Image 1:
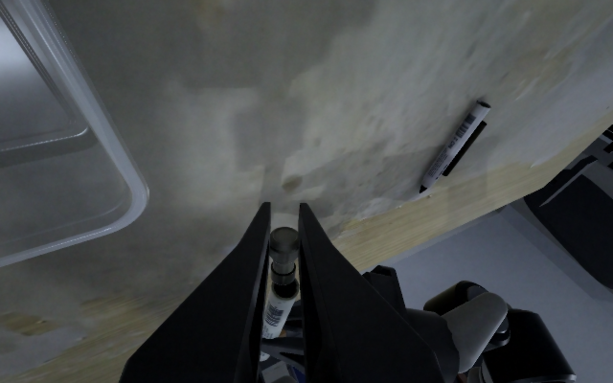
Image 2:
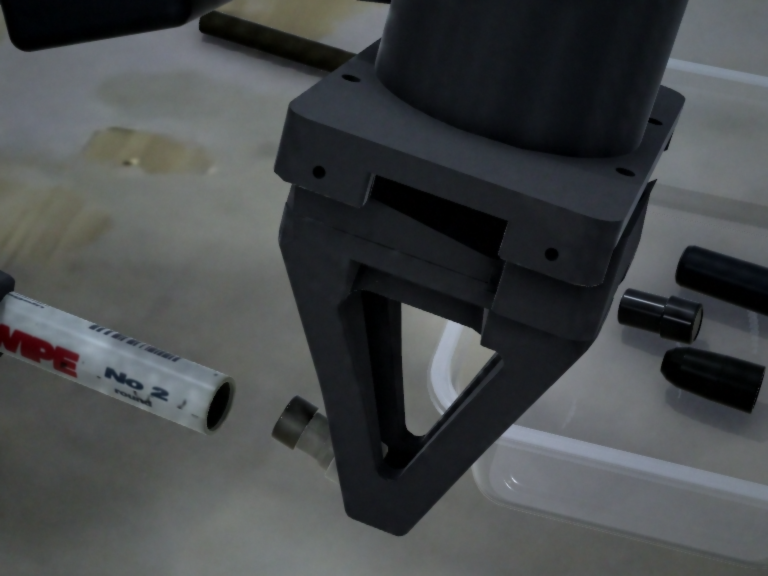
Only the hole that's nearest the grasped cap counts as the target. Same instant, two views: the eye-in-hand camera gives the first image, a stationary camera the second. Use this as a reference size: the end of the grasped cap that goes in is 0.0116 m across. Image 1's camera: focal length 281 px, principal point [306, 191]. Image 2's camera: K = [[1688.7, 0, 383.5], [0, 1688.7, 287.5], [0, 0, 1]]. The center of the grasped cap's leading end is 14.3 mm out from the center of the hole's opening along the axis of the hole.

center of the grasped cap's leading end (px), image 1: [282, 276]
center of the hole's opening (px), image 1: [285, 286]
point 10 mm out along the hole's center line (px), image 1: [289, 277]
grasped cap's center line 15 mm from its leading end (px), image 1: [284, 252]
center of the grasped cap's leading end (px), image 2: [283, 415]
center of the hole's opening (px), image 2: [220, 406]
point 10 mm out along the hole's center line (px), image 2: [258, 421]
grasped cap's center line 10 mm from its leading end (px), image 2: [320, 438]
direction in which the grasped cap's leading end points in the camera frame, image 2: [-0.85, -0.51, 0.09]
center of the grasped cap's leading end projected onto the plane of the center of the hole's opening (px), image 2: [229, 394]
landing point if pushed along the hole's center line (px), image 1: [278, 289]

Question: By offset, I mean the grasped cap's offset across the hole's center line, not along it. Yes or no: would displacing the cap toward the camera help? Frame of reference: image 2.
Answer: Yes

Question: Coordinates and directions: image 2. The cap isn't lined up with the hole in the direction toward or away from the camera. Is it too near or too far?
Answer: Too far

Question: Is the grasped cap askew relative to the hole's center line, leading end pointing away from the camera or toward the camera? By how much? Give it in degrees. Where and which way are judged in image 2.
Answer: 14° toward

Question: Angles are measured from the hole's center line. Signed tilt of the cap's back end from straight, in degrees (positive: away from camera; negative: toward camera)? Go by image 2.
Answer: +14°

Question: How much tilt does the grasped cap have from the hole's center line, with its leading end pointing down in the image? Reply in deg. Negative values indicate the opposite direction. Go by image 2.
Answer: -10

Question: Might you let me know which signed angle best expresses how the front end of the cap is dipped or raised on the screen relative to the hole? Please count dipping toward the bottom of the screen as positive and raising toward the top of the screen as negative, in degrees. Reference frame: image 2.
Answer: -10°

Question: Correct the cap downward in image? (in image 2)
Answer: Yes

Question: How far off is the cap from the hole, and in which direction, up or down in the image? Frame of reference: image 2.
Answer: 3.4 mm up
